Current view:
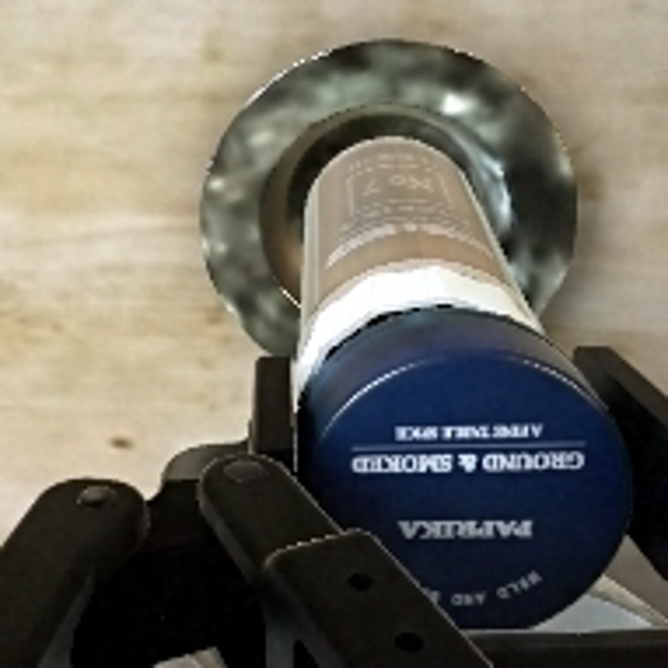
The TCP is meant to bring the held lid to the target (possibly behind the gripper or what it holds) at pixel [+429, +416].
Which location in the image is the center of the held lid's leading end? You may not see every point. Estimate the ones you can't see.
(443, 451)
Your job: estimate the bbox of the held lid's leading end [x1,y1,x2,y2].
[290, 307, 600, 583]
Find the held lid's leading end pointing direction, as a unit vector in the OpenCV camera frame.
[0.04, -0.26, 0.97]
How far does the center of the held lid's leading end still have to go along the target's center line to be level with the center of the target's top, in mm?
5.9 mm
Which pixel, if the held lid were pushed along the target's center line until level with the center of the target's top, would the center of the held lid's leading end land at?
(438, 431)
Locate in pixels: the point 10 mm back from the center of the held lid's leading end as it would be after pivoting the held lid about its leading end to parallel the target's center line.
(452, 487)
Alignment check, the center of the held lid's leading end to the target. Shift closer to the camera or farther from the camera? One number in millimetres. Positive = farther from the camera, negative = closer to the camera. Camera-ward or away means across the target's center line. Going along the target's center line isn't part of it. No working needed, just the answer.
-3.4
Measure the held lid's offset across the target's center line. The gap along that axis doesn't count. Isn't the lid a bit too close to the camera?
No
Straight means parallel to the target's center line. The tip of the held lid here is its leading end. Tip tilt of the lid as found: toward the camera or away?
As found, the tip is tilted 3.3° away from the camera.
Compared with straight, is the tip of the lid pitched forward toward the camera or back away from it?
The tip is pitched back away from the camera.
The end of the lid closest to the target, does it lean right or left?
It leans left.
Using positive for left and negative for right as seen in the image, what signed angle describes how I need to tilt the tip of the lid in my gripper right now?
-5.0°
